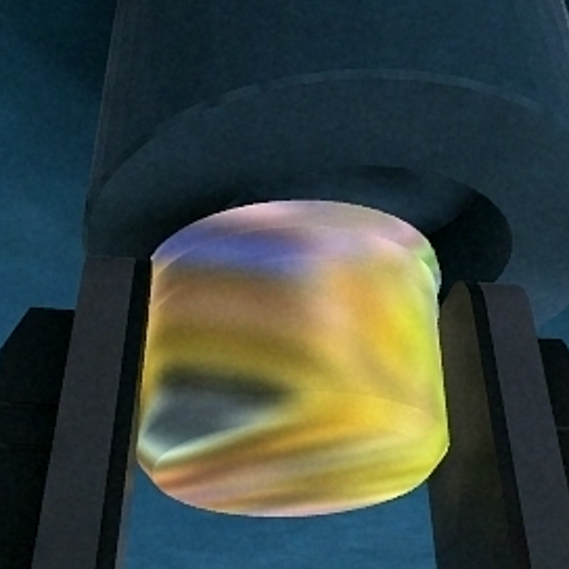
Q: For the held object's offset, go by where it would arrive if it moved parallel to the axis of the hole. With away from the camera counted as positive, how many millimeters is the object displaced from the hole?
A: -2.6 mm
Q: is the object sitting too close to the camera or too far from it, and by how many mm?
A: too close to the camera, 2.6 mm
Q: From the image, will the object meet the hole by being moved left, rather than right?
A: No
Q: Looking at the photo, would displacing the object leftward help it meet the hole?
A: No
